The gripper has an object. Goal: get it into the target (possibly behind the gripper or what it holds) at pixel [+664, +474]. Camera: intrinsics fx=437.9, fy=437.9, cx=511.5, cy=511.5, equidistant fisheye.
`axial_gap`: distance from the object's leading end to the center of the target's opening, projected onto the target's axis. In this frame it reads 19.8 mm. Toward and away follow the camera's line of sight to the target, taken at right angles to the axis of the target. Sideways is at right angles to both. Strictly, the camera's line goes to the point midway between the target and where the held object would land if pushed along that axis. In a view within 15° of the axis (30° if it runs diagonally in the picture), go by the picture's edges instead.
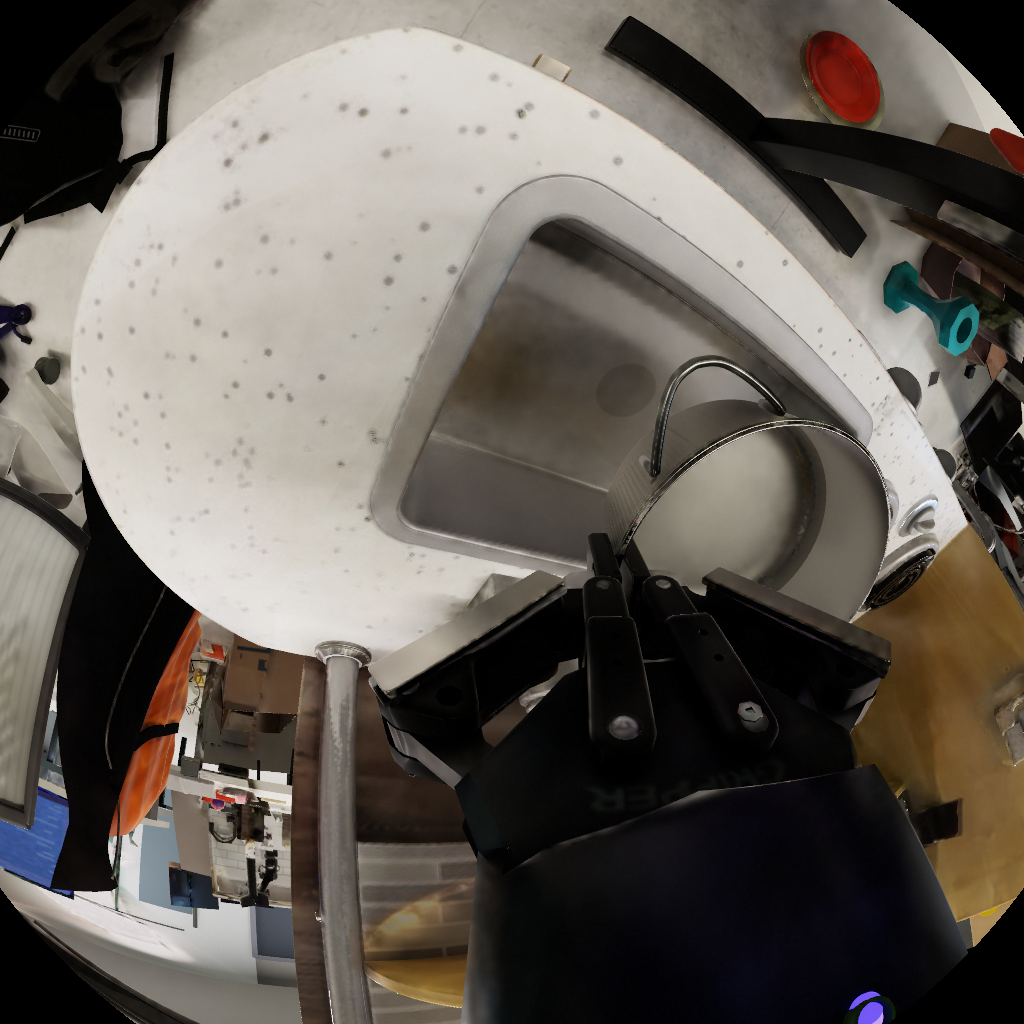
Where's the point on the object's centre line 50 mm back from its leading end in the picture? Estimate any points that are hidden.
(755, 566)

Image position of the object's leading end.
(713, 512)

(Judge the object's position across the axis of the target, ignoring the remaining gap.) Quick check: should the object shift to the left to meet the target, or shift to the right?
It should shift to the left.

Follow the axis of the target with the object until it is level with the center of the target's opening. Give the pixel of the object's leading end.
(698, 484)

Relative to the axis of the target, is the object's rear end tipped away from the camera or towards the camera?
Towards

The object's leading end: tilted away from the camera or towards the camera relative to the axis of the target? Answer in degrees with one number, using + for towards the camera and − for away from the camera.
-21

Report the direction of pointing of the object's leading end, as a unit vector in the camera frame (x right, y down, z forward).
[0.03, -0.44, 0.90]

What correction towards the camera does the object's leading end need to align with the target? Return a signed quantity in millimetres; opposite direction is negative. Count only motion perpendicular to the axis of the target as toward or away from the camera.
20.9
